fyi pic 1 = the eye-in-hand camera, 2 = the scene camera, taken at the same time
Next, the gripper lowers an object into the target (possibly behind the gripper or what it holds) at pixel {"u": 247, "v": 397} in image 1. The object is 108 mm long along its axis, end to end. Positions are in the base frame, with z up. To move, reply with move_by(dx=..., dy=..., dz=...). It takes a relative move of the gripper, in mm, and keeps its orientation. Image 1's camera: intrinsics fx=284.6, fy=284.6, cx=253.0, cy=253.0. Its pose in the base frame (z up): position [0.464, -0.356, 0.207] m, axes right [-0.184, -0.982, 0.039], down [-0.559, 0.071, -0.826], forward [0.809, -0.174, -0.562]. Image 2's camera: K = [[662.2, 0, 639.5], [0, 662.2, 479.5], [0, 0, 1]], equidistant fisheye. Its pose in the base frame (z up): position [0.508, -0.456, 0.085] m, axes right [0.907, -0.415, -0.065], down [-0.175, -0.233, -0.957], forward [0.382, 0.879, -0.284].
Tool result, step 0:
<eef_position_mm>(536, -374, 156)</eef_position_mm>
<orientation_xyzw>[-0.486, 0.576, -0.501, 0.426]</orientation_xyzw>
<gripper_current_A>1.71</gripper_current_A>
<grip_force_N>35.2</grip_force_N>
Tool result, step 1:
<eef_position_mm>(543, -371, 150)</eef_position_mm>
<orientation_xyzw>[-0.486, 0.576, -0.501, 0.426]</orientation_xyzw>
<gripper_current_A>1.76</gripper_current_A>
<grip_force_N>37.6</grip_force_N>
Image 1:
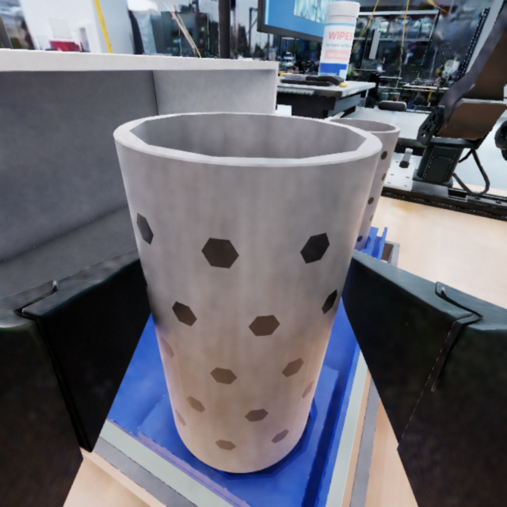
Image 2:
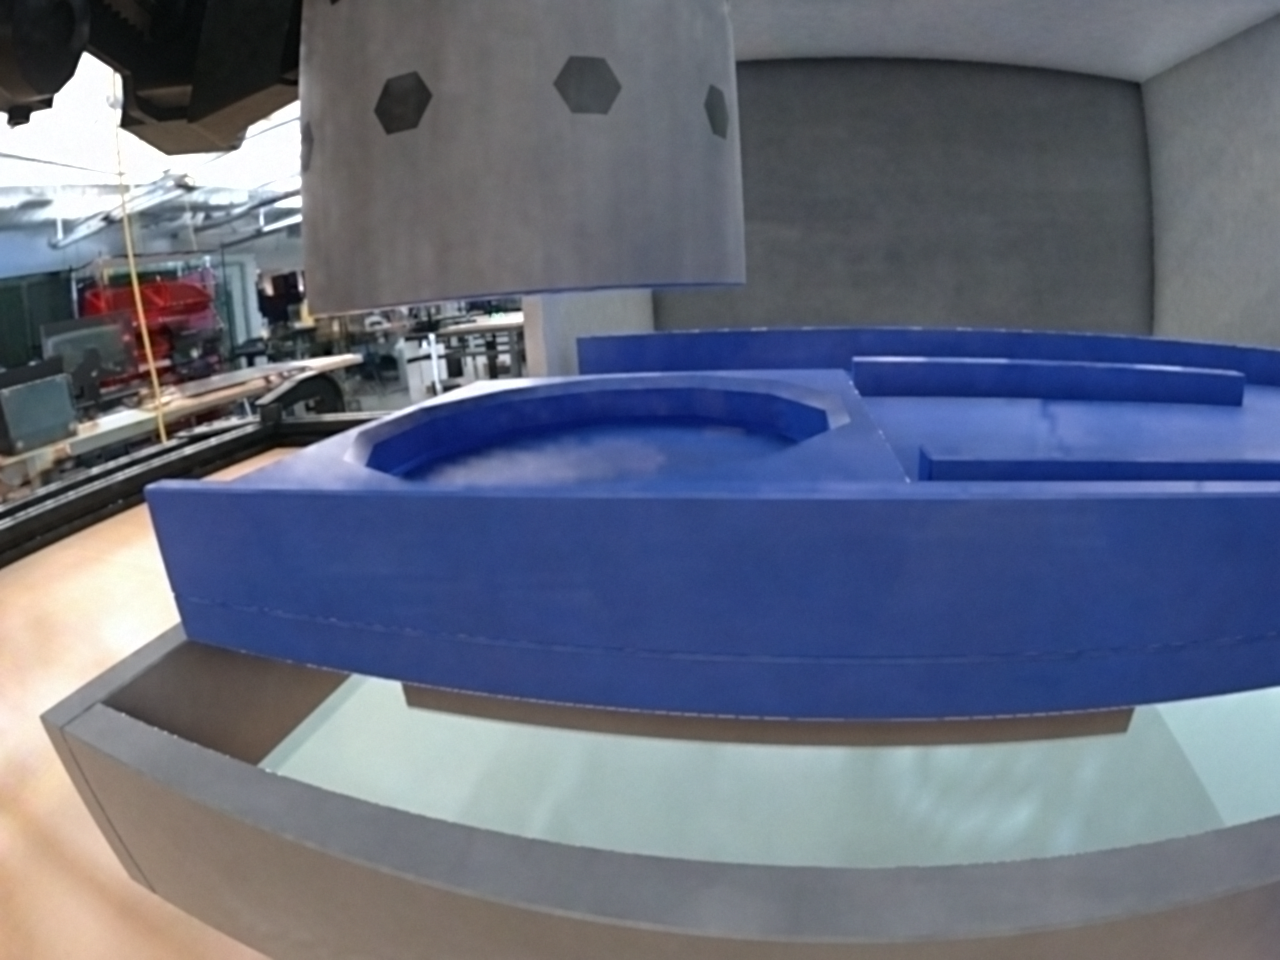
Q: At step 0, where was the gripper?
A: (536, -374, 156)
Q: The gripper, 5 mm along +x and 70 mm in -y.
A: move_by(dx=5, dy=-70, dz=0)
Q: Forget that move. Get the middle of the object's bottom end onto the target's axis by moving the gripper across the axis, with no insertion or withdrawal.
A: move_by(dx=7, dy=-4, dz=0)
